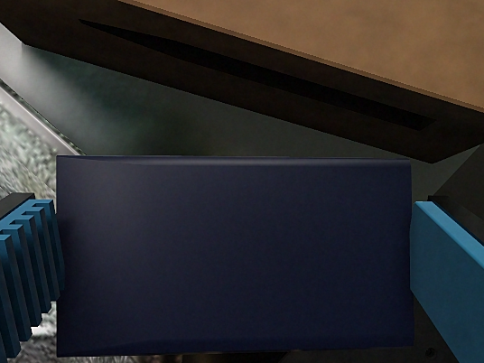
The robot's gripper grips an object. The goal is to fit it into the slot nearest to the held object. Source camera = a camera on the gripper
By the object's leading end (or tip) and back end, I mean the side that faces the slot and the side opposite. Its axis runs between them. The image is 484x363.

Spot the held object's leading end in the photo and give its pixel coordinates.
[237, 157]
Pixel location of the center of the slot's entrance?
[259, 75]
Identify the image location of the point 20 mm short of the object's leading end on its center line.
[238, 265]
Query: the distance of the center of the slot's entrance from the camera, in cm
9.7 cm
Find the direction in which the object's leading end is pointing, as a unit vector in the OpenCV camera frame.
[-0.01, -1.00, 0.02]
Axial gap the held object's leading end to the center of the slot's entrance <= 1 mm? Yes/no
no
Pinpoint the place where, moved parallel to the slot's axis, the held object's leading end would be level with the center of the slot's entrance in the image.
[259, 73]
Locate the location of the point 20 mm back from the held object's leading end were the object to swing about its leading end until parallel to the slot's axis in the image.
[209, 261]
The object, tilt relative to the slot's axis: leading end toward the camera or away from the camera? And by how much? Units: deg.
5 deg away
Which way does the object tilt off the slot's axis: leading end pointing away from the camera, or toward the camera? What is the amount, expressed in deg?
5 deg away
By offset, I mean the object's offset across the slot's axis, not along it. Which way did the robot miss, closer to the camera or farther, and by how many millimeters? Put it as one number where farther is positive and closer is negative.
-1 mm
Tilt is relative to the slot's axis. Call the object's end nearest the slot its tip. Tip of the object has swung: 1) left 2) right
1
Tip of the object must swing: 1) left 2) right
2
